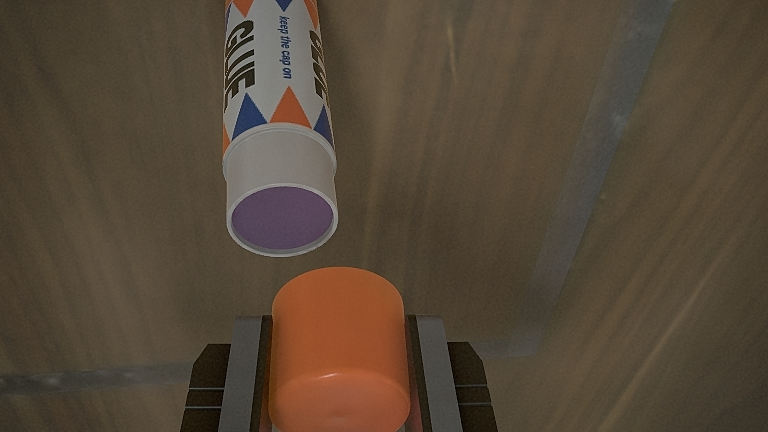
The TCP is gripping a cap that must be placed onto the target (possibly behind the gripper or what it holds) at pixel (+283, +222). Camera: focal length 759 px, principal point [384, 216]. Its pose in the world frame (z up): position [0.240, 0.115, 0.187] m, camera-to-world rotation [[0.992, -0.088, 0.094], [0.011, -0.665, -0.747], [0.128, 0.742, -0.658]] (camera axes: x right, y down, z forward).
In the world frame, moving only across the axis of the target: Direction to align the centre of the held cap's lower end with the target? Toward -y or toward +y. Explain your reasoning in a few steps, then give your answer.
Move to the right ≈ -10.2 mm, along [1.00, -0.01, 0.00]
Move away from the viewer ≈ -2.9 mm, along [-0.01, -1.00, 0.00]
y: -10.2 × -0.01 + -2.9 × -1.0 = 3.0 mm
Answer: +y

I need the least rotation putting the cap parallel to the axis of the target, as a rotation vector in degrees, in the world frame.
[5, 4, 0]

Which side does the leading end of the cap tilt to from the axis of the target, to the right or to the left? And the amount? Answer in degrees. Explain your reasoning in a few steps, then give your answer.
Leading end at [338, 310]
20 mm back along its center line: [339, 393]
If it were straight, that would be at [347, 397]
The difference has a component of 7.5 px to the left
At about 5.29 px/mm, that's 7.5 / 5.29 = 1.4 mm
Its back end leans asin(1.4 / 20) = 4° that way, so its leading end points to the right
Answer: 4 degrees right

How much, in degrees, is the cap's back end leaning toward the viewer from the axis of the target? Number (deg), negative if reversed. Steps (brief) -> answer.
If it were straight, the cap would be seen about 55° from end-on
It's seen about 51° from end-on
Its back end leans 55 - 51 = 4° toward the viewer, so its leading end points away from the viewer
Answer: 4

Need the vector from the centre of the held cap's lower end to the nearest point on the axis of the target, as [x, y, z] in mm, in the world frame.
[-10.2, 3.0, 0.0]

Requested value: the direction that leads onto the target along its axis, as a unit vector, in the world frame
[0.00, 0.00, -1.00]

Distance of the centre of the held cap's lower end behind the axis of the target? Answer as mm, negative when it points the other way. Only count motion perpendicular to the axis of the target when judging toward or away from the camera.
2.9

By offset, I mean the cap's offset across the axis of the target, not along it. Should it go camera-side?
Yes.

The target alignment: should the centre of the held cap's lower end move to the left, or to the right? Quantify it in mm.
10.2 mm left
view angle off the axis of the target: 48 degrees
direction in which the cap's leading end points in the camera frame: [-0.06, -0.69, 0.72]
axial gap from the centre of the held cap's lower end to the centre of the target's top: 23.0 mm
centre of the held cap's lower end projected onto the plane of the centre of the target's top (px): [329, 227]
